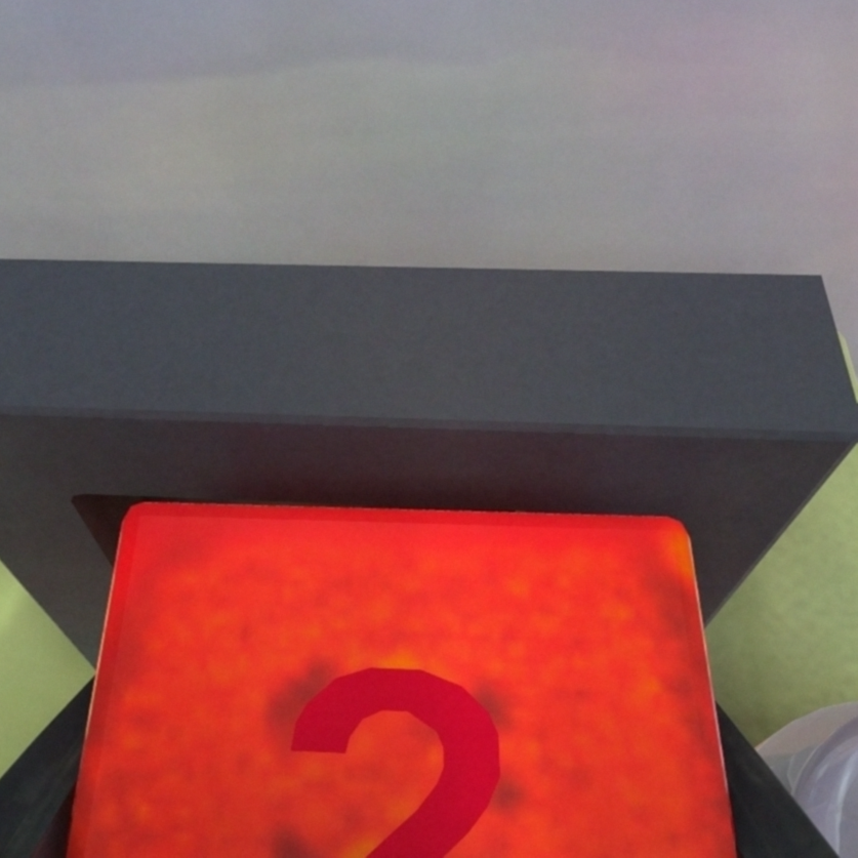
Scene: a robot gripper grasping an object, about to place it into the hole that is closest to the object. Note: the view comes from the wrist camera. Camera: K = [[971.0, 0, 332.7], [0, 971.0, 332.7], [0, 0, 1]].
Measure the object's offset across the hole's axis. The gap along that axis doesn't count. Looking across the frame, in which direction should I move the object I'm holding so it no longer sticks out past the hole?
To the left.
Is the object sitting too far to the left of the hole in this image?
No
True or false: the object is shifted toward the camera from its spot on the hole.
True
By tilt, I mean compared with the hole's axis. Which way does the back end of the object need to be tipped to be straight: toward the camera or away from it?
The back end needs to be tipped toward the camera.
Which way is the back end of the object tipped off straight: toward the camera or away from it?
The back end is tipped away from the camera.
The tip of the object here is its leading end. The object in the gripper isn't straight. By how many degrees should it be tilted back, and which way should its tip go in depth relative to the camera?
3°, tip away from the camera
